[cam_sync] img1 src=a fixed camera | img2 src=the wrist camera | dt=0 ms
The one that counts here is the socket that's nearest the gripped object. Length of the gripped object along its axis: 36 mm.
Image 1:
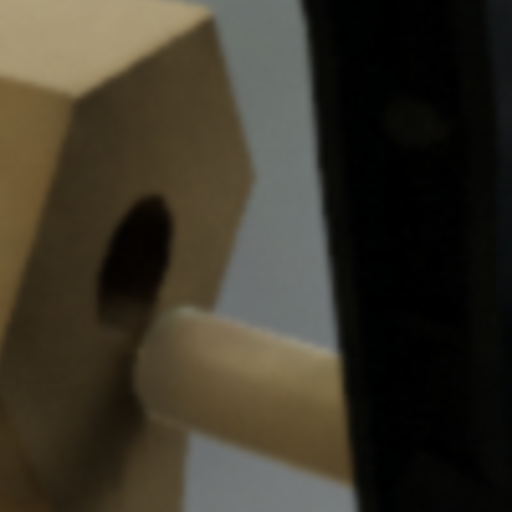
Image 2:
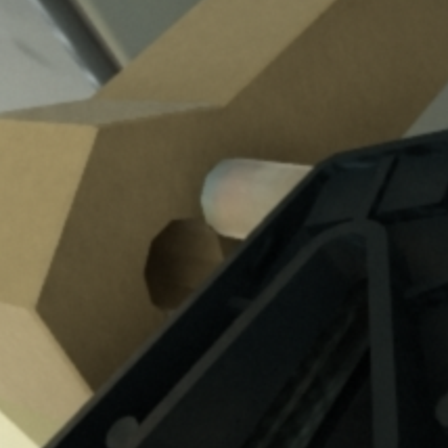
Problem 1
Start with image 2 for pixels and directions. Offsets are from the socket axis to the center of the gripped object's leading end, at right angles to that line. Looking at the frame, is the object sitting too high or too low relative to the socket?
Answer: Too high

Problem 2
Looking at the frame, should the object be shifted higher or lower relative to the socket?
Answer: Lower

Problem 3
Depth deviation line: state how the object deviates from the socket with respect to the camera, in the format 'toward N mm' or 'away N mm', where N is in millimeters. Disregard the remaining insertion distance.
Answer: away 3.1 mm
